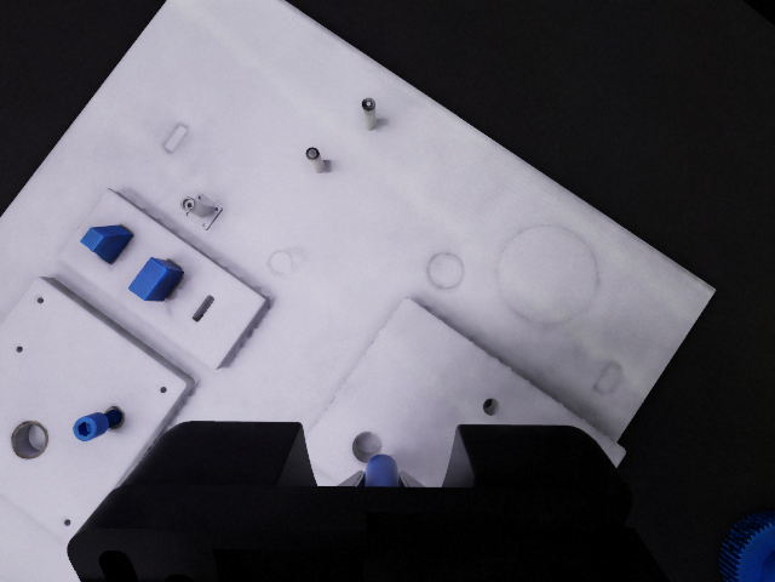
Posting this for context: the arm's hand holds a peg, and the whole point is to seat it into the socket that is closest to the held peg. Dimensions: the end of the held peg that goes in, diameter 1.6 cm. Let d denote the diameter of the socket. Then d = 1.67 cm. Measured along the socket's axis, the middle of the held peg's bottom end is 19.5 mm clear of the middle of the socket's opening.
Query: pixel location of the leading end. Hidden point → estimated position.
[381, 470]
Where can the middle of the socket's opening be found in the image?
[367, 447]
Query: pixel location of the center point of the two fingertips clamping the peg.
[380, 479]
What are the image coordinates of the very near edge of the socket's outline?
[369, 431]
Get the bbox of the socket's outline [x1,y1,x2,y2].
[352, 432, 382, 462]
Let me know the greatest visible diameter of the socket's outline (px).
31 px
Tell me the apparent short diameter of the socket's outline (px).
30 px
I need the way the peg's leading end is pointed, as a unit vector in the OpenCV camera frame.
[-0.01, 0.15, 0.99]
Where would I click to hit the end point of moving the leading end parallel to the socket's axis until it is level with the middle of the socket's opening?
[382, 454]
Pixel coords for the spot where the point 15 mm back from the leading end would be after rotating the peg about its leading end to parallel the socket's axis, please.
[381, 486]
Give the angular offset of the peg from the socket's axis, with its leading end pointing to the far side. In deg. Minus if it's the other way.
6
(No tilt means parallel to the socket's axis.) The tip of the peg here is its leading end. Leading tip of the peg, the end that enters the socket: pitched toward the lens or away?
Away
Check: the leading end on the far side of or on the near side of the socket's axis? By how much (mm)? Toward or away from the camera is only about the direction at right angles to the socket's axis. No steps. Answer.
Far side, 2.7 mm
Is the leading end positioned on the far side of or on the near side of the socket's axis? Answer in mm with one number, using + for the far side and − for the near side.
2.7
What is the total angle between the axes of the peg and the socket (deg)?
6°
